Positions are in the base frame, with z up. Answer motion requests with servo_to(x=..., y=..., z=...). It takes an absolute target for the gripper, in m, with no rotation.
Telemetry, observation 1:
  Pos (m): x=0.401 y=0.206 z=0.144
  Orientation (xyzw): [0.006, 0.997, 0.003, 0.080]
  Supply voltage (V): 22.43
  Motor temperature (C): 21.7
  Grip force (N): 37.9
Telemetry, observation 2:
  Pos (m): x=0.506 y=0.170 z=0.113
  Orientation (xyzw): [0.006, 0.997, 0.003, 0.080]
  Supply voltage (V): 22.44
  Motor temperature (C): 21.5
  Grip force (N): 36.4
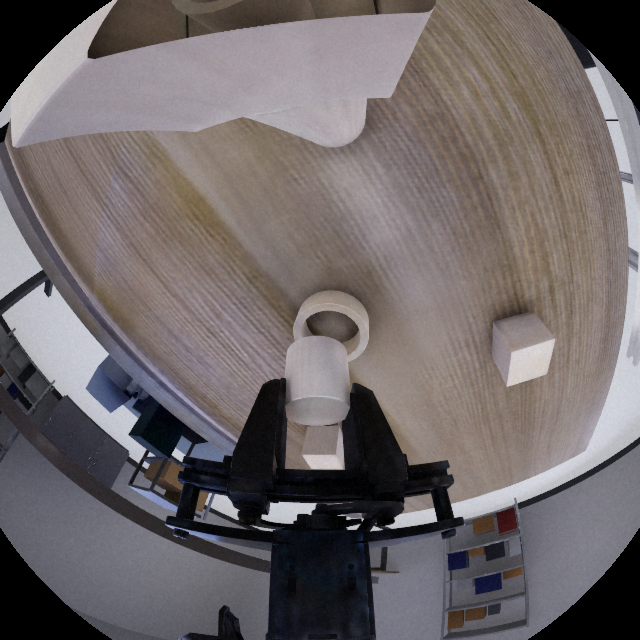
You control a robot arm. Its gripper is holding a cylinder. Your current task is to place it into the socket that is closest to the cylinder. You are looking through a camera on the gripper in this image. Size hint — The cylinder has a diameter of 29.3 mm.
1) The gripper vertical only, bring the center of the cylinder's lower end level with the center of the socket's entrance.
servo_to(x=0.506, y=0.170, z=0.094)

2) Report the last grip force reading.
36.4 N

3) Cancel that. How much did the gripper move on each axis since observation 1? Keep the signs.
x=0.105 y=-0.036 z=-0.031
